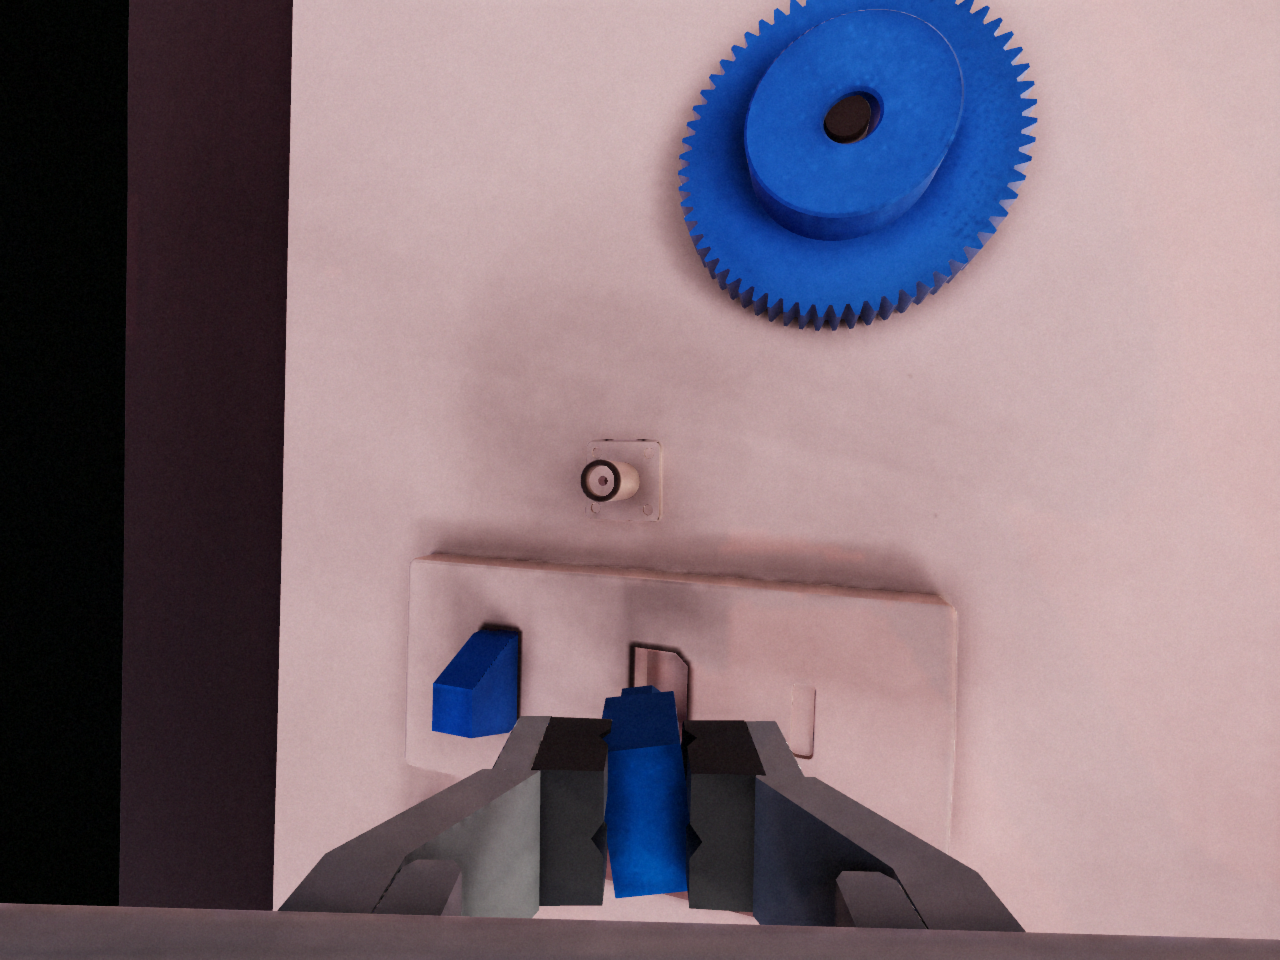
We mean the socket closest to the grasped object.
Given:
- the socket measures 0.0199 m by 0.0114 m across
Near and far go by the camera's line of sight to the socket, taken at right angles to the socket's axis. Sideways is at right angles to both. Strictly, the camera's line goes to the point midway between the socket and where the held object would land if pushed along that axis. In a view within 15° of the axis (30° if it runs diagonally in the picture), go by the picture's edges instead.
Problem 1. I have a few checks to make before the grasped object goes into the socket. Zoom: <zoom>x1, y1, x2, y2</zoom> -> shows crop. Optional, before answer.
<zoom>510, 610, 760, 860</zoom>
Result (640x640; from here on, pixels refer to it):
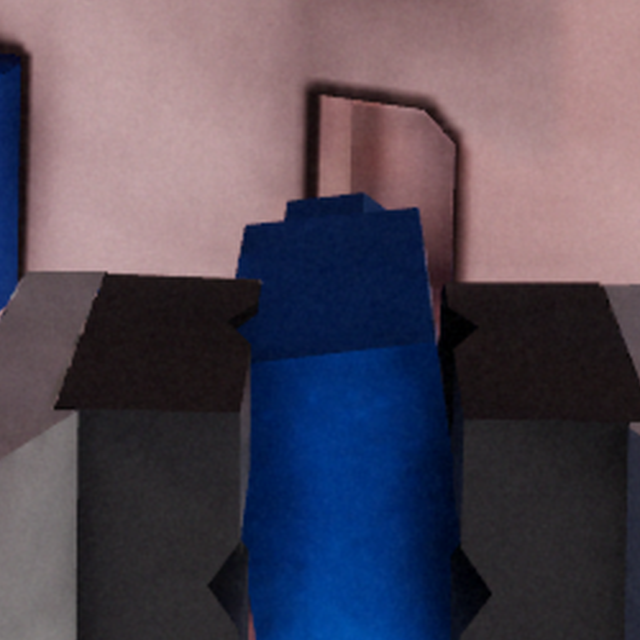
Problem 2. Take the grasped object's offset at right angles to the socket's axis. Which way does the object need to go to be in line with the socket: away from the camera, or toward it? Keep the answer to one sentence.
It needs to go toward the camera.
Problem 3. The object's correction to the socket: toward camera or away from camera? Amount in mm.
Toward camera, 1.5 mm.
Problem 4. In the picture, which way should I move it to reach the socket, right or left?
left
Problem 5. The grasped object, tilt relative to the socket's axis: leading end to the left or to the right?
left
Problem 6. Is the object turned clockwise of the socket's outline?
No.
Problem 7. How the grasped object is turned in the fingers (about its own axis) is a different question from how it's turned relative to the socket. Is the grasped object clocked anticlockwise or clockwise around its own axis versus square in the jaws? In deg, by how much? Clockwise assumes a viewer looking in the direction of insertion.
8° anticlockwise
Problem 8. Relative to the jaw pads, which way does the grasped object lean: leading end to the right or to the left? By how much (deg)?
0°
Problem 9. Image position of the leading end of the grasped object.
(353,305)
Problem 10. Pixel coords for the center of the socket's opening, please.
(382,227)
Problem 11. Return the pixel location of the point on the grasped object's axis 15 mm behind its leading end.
(352,428)
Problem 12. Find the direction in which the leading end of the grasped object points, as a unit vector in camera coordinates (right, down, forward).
[0.02, -0.03, 1.00]
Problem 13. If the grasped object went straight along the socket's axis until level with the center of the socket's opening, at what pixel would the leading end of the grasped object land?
(384,250)
